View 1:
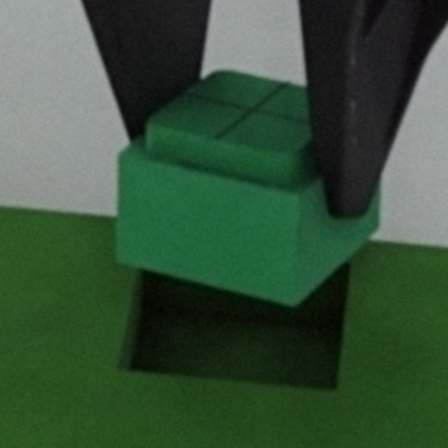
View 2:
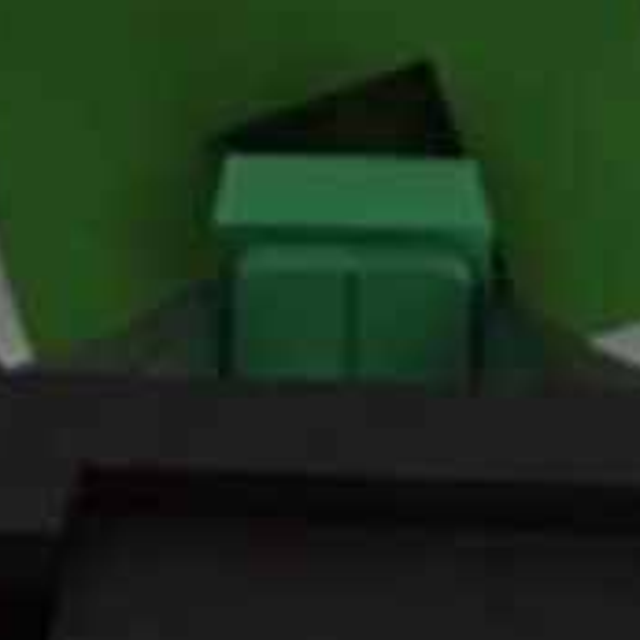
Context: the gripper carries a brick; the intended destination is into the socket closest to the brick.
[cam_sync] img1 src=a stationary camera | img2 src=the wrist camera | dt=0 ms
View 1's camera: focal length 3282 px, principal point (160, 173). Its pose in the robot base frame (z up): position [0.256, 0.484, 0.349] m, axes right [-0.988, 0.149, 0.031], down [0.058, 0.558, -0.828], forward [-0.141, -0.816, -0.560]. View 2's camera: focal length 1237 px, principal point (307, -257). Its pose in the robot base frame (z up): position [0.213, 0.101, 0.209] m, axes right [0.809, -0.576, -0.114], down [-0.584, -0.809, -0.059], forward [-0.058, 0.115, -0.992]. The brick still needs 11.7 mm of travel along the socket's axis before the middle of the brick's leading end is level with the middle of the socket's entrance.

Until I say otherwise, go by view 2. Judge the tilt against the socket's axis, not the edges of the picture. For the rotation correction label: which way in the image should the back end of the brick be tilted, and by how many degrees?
Left, 6.5°
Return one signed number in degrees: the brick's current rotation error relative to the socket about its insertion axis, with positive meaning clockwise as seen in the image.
21.6
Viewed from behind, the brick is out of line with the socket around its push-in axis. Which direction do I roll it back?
Counterclockwise
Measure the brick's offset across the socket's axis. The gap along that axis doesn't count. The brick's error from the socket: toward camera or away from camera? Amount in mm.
Away from camera, 3 mm.
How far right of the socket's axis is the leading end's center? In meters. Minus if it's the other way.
+0.001
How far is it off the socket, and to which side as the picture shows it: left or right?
1 mm to the right
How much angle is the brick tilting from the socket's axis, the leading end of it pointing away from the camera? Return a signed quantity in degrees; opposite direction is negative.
-6.2
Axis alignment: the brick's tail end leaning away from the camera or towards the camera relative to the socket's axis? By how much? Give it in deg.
away, 6.2°
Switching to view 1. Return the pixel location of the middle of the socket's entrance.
(236, 315)
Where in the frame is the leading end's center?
(249, 245)
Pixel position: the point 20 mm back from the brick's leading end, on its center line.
(252, 132)
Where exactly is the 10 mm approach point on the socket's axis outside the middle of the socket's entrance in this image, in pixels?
(239, 265)
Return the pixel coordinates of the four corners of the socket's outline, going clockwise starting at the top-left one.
(143, 243), (351, 263), (336, 390), (116, 369)
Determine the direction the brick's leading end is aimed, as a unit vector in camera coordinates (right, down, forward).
[-0.01, 0.91, 0.43]
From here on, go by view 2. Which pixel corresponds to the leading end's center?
(348, 276)
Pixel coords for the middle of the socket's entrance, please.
(355, 219)
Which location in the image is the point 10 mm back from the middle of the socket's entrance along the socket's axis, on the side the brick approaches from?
(349, 244)
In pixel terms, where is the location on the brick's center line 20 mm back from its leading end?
(349, 364)
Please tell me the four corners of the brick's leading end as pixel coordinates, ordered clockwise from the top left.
(228, 153), (474, 159), (468, 397), (225, 390)
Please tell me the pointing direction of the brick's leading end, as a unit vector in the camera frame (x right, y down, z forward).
[0.03, -0.07, 1.00]
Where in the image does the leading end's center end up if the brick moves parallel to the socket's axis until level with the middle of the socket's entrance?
(355, 245)
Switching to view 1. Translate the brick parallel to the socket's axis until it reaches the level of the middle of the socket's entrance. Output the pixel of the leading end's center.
(246, 303)
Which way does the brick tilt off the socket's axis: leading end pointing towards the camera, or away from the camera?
towards
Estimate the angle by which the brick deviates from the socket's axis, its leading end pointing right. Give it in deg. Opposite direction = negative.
+1.5
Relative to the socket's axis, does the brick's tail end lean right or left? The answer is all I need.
left
